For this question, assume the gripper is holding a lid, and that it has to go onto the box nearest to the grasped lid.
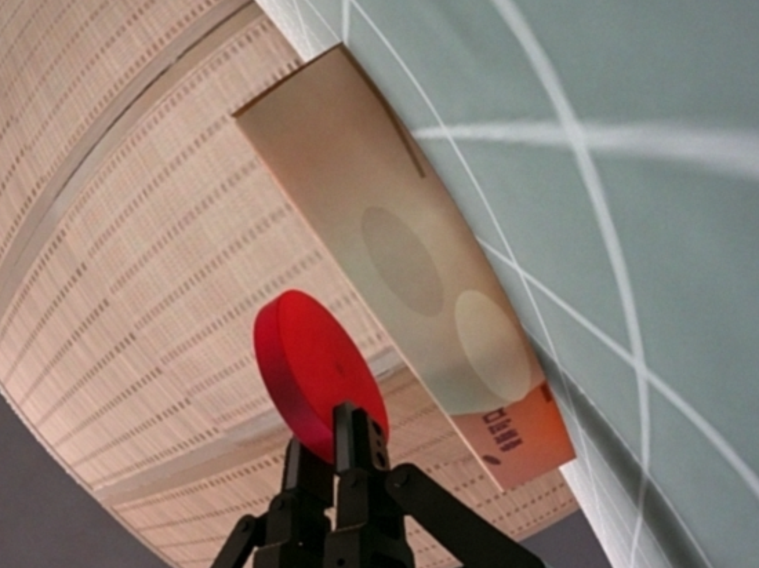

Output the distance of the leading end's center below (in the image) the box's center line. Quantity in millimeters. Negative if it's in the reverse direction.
6
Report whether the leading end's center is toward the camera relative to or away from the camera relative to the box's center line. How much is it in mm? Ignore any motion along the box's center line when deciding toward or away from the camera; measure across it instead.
Can't tell exactly from this view: probably between 14 mm toward and 7 mm away. A closer look or another angle would help.
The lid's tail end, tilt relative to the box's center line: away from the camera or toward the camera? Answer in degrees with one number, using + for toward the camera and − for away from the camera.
0
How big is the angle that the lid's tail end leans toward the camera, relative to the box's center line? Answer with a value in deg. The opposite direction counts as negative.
0
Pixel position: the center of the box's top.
[397, 321]
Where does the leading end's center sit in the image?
[339, 368]
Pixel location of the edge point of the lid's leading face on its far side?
[362, 354]
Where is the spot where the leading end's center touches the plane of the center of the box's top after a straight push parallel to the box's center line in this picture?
[402, 332]
